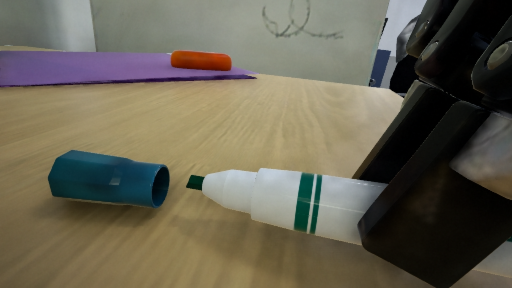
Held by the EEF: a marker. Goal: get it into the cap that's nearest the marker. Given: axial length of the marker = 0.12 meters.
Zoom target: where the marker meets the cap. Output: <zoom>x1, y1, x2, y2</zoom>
<zoom>130, 110, 270, 250</zoom>
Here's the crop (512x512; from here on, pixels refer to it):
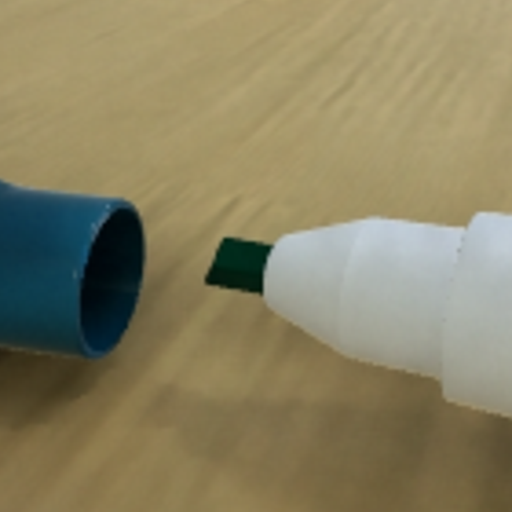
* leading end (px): (203, 262)
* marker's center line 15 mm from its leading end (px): (361, 290)
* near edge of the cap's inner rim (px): (82, 276)
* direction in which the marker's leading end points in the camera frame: [-0.97, -0.13, 0.23]
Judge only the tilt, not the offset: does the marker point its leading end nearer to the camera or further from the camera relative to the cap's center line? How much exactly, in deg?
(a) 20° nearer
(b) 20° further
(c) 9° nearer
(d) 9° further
d
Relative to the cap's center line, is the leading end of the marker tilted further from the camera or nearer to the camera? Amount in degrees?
9° further
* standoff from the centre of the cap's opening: 0.84 cm
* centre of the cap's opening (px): (113, 278)
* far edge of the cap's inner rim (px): (140, 281)
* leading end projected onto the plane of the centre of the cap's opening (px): (113, 251)
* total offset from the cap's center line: 0.27 cm
